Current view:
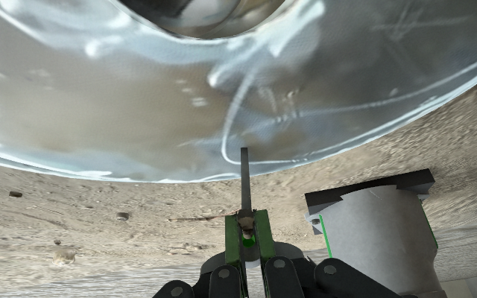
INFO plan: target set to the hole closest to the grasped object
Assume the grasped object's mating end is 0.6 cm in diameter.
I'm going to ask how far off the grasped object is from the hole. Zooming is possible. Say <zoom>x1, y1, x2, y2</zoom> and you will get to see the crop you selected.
<zoom>200, 198, 300, 298</zoom>
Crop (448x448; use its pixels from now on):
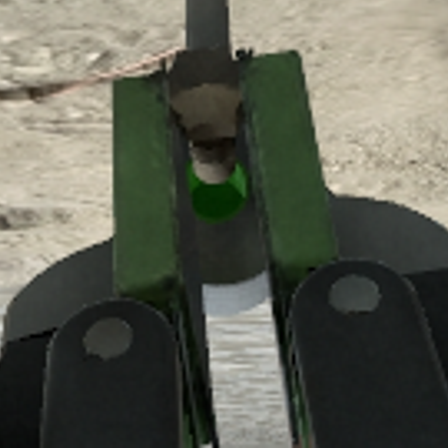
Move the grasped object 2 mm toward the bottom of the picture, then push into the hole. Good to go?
No. Swing the grasped object's back end 8° toward the bottom of the picture, pivoting on its leading end. Then make that move, and push it straight in.
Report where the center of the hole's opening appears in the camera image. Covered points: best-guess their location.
(214, 185)
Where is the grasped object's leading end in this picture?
(214, 163)
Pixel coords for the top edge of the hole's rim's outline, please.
(213, 153)
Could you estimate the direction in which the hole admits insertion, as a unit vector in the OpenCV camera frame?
[0.05, 0.50, 0.87]
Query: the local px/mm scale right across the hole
7.3
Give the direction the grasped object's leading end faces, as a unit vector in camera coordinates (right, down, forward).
[0.07, 0.62, 0.78]
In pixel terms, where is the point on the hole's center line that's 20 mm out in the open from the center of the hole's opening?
(211, 149)
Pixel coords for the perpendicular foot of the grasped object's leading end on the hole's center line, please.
(214, 181)
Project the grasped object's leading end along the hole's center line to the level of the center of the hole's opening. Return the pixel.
(215, 168)
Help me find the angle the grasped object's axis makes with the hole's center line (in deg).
8
